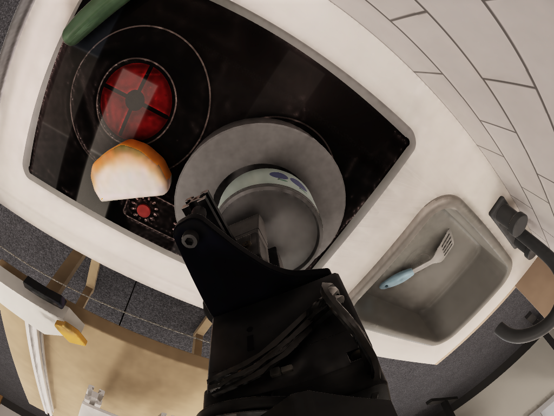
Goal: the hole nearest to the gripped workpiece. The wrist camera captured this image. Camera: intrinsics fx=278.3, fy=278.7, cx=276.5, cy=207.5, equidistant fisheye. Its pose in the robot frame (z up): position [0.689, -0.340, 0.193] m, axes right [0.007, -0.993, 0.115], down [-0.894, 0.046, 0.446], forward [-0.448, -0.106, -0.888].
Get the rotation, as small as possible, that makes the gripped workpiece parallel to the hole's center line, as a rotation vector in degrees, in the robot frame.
[4, -2, 0]
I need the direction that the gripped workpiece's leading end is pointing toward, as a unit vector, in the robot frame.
[-0.03, -0.06, -1.00]
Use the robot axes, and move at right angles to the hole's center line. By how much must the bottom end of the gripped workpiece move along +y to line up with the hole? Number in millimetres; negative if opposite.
3.0
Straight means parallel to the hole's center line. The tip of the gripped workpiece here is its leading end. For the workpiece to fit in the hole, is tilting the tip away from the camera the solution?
No
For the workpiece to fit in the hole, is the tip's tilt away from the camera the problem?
Yes
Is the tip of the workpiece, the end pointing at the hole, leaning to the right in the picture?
Yes
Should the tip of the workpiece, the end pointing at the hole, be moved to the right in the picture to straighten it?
No
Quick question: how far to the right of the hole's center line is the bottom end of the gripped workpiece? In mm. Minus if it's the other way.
2.9
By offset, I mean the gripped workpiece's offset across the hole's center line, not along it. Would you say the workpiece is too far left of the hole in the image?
No
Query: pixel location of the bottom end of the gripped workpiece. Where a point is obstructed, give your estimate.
[266, 215]
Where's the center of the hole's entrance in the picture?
[261, 211]
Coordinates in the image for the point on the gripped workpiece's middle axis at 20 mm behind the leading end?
[267, 230]
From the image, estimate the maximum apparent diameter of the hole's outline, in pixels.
99
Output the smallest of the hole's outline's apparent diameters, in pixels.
88
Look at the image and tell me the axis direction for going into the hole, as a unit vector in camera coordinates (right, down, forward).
[-0.12, -0.45, 0.89]
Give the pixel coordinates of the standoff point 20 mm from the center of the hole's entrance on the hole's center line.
[263, 226]
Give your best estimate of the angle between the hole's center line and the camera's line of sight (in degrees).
28
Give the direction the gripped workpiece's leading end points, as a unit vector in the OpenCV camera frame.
[-0.05, -0.42, 0.91]
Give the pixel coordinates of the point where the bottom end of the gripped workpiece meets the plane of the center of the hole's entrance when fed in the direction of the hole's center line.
[266, 212]
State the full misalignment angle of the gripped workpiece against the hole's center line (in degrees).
4
